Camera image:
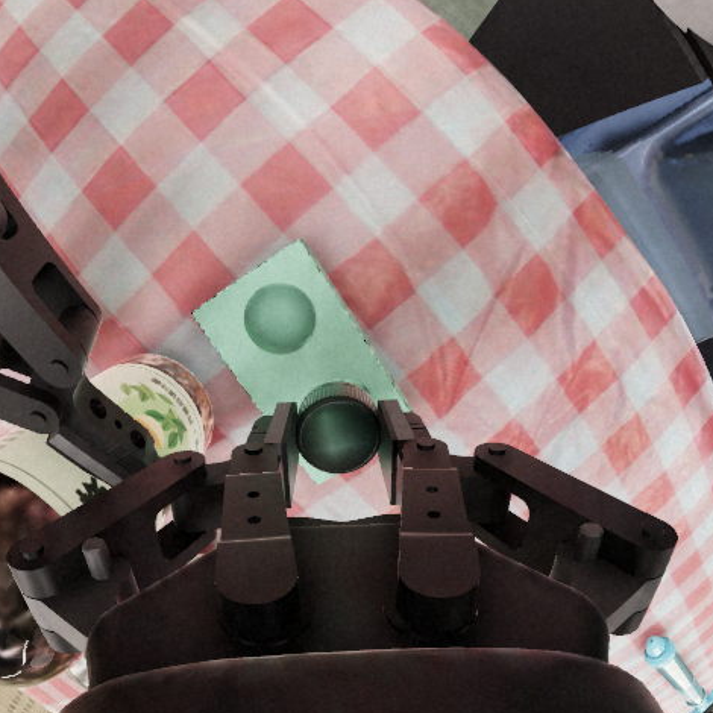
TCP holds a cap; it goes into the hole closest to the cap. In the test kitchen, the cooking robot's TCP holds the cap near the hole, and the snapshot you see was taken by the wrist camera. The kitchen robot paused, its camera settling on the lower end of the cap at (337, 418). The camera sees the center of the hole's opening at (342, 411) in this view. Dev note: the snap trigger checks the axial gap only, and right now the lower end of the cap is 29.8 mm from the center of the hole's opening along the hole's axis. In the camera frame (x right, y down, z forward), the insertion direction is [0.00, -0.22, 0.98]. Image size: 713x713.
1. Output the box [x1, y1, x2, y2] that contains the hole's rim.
[307, 378, 377, 442]

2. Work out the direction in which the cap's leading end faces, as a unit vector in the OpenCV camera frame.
[-0.01, -0.19, 0.98]

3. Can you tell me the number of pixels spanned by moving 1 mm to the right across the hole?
2.3

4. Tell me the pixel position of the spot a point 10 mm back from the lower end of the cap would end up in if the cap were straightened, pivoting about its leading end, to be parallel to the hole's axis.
(338, 430)

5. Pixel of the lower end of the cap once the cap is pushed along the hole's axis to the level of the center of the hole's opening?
(337, 391)

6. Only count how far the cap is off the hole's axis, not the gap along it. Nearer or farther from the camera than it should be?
nearer

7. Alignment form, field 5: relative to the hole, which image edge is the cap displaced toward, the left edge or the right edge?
Left edge

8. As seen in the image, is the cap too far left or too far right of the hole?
Too far left

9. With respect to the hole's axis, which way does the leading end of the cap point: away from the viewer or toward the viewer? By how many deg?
1 degree away

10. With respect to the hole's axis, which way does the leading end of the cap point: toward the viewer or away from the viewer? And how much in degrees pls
1 degree away

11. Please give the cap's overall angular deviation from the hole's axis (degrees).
2
